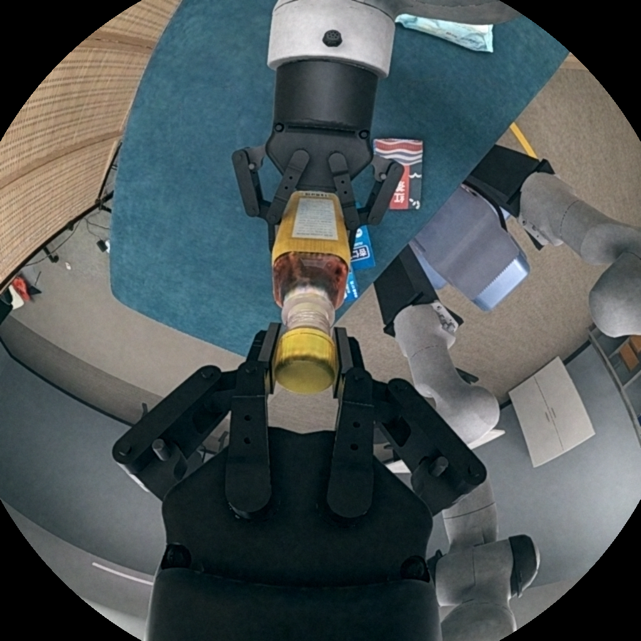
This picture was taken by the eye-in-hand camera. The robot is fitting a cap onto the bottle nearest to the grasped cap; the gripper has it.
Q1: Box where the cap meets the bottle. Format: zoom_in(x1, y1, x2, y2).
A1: zoom_in(260, 310, 360, 410)
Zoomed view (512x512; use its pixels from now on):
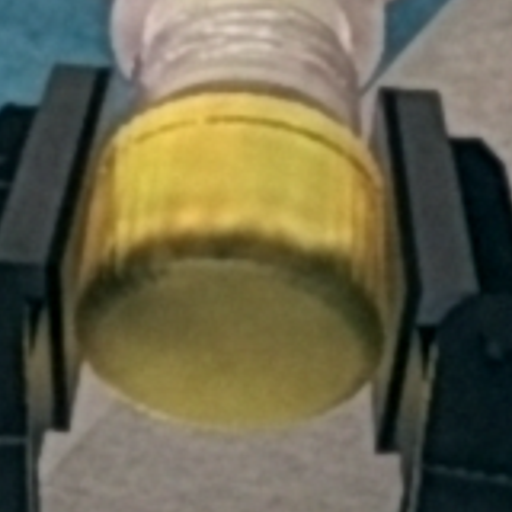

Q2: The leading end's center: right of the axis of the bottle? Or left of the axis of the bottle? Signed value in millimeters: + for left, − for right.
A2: 0

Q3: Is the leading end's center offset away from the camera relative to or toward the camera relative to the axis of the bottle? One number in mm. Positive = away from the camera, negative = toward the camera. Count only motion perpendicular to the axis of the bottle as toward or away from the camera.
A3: -2

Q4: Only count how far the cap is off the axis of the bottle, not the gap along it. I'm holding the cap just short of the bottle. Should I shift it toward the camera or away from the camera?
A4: I should shift it away from the camera.

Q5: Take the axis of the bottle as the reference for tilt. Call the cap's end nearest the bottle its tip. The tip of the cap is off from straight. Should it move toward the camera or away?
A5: toward
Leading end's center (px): [238, 191]
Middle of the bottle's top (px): [242, 156]
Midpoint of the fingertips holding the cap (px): [239, 175]
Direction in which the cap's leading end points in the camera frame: [0.01, -0.67, 0.74]
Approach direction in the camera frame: [0.00, -0.70, 0.71]
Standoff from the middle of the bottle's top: 7 mm
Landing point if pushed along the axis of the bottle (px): [241, 144]
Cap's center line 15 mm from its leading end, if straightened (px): [233, 307]
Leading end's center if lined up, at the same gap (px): [239, 203]
